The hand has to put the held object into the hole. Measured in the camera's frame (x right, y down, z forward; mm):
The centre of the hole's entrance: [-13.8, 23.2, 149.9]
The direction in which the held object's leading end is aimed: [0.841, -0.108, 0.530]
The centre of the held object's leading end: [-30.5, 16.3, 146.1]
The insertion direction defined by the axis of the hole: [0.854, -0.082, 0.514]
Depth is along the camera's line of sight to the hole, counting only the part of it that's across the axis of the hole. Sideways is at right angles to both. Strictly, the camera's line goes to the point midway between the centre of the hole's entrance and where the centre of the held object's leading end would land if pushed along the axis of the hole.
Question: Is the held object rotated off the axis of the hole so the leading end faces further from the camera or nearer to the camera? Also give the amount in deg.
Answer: further, 0.9°
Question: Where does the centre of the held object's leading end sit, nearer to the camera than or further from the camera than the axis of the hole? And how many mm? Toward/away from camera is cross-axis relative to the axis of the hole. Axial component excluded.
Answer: further, 3.8 mm
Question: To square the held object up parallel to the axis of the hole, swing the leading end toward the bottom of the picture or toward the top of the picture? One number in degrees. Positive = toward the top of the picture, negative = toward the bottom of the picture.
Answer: -1.7
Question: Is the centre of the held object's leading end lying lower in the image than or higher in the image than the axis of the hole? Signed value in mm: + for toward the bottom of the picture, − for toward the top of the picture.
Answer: -9.0
